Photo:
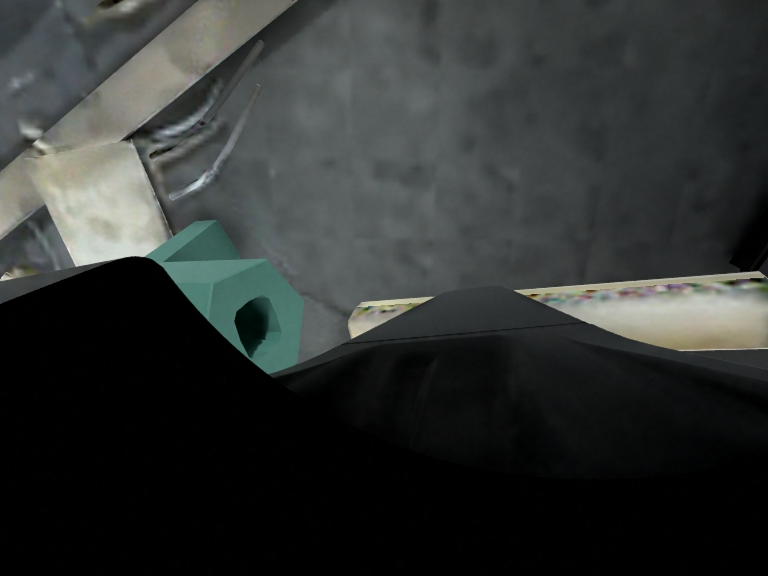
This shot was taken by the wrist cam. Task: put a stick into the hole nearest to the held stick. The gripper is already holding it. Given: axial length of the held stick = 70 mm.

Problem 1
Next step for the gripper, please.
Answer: Swing the stick's rear end 6° down in the image and 9° towards the camera, pivoting on its leading end. Move the stick 1.1 mm down in the image and 7.7 mm towards the camera. Then push it straight in.
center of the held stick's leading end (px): [357, 330]
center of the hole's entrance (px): [259, 327]
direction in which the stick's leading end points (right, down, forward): [-0.91, 0.08, 0.41]
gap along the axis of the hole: 21.3 mm
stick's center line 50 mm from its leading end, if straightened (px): [621, 350]
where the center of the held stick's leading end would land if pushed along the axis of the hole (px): [284, 324]
